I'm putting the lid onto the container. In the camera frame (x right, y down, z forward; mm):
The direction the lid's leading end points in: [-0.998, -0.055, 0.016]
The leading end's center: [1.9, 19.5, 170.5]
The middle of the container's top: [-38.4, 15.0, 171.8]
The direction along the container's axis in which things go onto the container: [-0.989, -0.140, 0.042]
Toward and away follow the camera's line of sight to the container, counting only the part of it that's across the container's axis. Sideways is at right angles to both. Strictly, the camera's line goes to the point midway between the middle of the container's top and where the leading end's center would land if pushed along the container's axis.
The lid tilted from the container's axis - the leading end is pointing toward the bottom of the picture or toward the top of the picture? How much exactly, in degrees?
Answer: 5° down
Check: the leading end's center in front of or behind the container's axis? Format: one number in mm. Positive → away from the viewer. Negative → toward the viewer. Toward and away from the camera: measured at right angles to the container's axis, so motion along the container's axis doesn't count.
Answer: 0.2
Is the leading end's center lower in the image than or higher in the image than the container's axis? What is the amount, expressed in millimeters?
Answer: 1.2 mm higher
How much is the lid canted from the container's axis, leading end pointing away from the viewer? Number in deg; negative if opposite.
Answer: -1
